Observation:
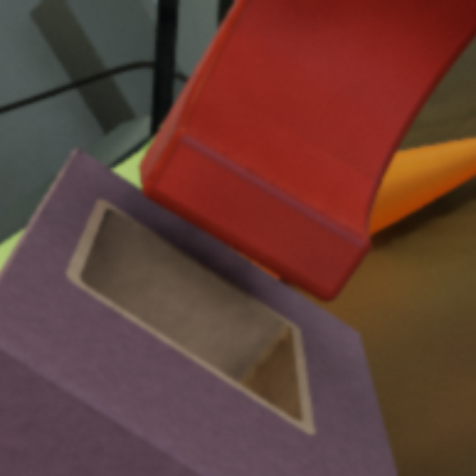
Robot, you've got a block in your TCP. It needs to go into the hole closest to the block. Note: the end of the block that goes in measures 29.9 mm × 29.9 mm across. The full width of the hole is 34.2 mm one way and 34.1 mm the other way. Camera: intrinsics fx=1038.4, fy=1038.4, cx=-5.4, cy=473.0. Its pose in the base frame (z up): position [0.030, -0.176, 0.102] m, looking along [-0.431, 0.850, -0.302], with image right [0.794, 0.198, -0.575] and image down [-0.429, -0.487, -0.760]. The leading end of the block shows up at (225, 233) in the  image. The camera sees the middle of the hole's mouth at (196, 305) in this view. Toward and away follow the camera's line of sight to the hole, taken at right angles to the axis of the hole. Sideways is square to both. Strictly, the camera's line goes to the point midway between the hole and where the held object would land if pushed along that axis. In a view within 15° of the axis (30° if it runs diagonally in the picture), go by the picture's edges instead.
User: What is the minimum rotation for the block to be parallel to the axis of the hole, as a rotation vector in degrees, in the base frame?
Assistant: [4, 3, -8]
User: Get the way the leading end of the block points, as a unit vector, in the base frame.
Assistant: [-0.88, -0.15, -0.44]
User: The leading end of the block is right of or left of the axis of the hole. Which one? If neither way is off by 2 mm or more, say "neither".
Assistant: Left
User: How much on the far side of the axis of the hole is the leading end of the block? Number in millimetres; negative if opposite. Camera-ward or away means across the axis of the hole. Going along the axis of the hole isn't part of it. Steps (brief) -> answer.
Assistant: Leading end at (225, 233), hole at (196, 305)
Gap along the axis ≈ 7.9 mm
Pushed straight in, it lands at (193, 277)
Its miss has a component of 21.1 px away from the camera
Scale that way ≈ 2.07 px/mm
Offset = 21.1 / 2.07 = 10.2 mm
Final answer: 10.2
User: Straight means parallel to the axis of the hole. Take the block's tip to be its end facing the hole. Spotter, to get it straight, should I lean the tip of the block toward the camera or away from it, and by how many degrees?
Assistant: Away from the camera, 8°
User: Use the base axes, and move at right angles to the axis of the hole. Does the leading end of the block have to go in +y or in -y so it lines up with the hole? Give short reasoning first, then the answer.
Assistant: Move right ≈ 2.9 mm, along [0.40, -0.17, -0.90]
Move away from the camera ≈ -10.2 mm, along [0.07, 0.98, -0.16]
y: 2.9 × -0.17 + -10.2 × 0.98 = -10.5 mm
Final answer: -y
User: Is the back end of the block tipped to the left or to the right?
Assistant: left
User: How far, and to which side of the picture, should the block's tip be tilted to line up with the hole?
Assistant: 4° to the left
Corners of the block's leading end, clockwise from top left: (135, 169), (296, 264), (331, 309), (137, 194)
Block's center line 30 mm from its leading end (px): (352, 35)
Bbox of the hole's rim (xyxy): [78, 206, 303, 425]
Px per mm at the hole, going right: 7.2
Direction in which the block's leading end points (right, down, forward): [-0.48, 0.79, 0.39]
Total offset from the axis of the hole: 10.6 mm
